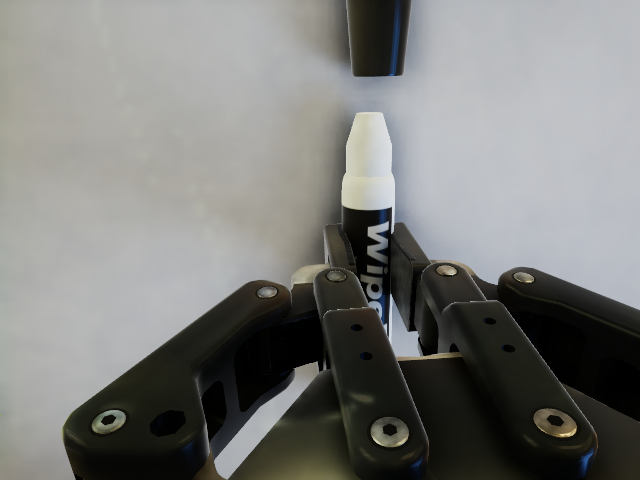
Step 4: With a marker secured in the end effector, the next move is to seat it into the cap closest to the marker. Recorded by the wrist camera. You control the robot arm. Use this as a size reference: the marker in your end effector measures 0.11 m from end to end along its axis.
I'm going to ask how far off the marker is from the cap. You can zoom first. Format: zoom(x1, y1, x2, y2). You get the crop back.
zoom(240, 40, 460, 260)
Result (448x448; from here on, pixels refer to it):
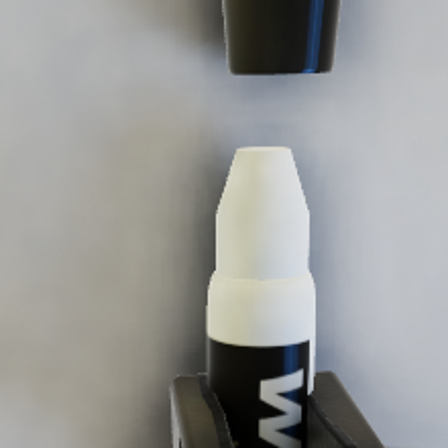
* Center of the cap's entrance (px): (280, 70)
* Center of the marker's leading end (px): (263, 148)
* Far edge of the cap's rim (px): (280, 69)
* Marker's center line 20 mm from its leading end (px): (261, 279)
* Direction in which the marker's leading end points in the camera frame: [-0.02, -0.95, -0.32]
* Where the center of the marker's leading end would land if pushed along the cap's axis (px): (264, 70)

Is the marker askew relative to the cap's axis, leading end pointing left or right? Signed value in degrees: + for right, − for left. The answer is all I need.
0
